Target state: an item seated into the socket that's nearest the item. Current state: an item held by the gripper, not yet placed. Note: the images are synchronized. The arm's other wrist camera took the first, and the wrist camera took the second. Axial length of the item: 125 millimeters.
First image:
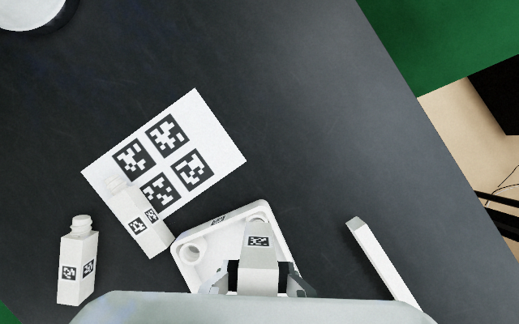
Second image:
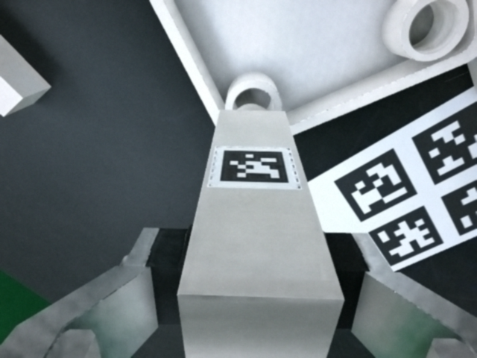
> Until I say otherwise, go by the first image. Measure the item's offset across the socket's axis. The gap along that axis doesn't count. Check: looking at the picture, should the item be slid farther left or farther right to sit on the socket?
Farther left
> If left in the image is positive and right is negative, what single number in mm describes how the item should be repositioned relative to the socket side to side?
+1.8 mm
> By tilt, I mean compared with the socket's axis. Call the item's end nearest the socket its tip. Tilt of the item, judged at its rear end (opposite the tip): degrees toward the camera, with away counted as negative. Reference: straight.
3°
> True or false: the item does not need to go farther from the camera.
False
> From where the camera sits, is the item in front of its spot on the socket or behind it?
in front
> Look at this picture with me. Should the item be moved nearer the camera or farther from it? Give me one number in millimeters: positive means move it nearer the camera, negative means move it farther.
-3.3 mm
